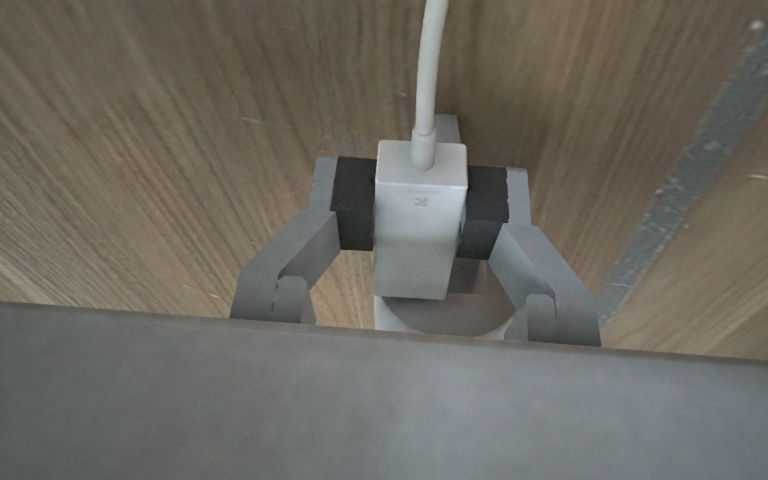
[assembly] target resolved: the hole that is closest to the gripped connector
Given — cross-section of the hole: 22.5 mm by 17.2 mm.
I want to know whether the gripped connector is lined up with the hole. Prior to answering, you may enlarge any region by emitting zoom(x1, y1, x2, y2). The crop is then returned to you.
zoom(280, 50, 590, 360)
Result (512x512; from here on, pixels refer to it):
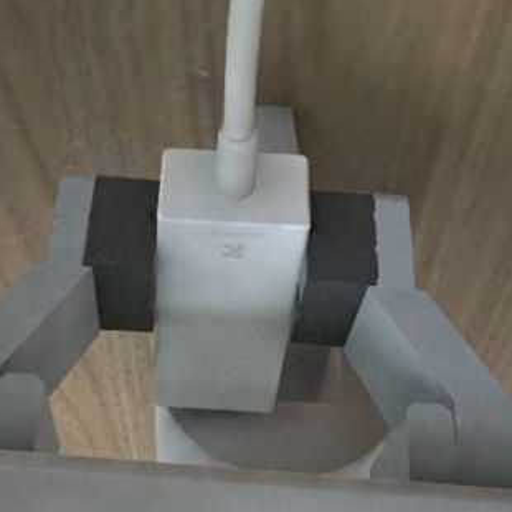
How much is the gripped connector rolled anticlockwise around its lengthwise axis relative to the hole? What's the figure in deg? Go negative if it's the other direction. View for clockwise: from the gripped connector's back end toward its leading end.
-1
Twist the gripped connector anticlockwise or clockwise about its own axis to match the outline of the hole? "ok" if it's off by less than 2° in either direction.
ok
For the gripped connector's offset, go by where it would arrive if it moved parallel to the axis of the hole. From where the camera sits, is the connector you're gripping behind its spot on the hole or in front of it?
In front
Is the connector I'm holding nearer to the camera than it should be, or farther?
It's nearer than it should be.
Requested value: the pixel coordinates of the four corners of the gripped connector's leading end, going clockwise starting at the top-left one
(160, 334), (272, 340), (273, 414), (154, 407)
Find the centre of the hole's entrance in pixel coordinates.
(280, 360)
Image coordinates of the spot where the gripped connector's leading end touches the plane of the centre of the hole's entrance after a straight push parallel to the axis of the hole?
(214, 380)
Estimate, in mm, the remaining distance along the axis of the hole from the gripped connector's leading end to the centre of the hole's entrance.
3 mm
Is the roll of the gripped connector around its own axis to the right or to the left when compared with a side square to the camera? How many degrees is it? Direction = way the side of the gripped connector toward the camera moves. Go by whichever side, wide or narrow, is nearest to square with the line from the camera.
Right, 2°
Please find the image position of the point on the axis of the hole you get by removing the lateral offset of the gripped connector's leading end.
(282, 352)
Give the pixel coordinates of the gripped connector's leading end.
(215, 373)
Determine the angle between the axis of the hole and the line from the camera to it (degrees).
32°
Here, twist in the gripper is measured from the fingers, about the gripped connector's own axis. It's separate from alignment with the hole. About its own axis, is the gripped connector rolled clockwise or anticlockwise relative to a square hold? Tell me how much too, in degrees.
Anticlockwise, 1°
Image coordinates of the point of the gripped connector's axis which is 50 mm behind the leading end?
(232, 178)
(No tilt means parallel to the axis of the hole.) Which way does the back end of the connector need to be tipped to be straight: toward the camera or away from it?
The back end needs to be tipped toward the camera.
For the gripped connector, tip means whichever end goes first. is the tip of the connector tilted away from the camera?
no
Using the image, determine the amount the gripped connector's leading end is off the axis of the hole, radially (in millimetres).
13 mm
